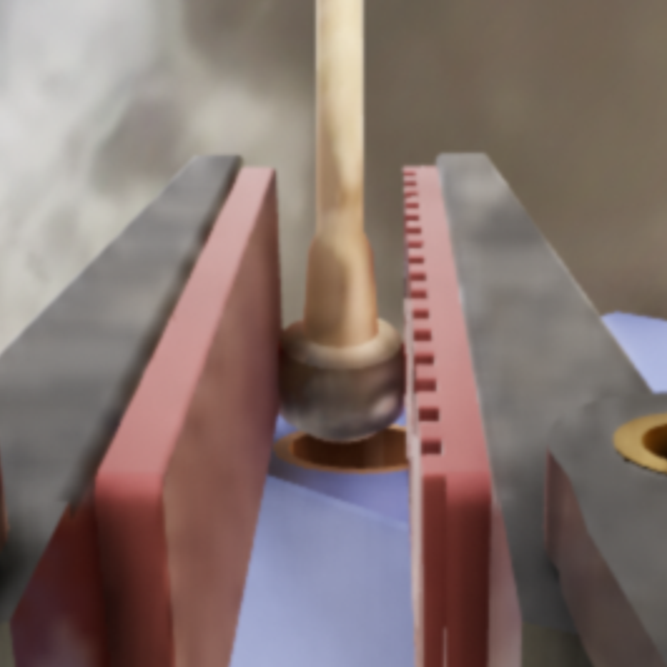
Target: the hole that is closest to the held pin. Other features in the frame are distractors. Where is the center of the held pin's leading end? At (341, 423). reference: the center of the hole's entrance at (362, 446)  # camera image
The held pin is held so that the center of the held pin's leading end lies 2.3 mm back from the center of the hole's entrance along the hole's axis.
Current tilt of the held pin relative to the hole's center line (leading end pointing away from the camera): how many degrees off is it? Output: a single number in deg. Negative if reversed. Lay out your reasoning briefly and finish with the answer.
If it were straight, the held pin would be seen about 73° from end-on
It's seen about 56° from end-on
Its back end leans 73 - 56 = 17° closer to the camera, so its leading end points farther from the camera
=> +17
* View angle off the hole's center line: 72 degrees
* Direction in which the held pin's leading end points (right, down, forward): [-0.01, 0.84, 0.55]
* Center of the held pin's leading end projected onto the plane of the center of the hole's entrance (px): (341, 446)
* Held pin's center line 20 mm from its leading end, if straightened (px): (339, 211)
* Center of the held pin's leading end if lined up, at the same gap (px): (362, 423)
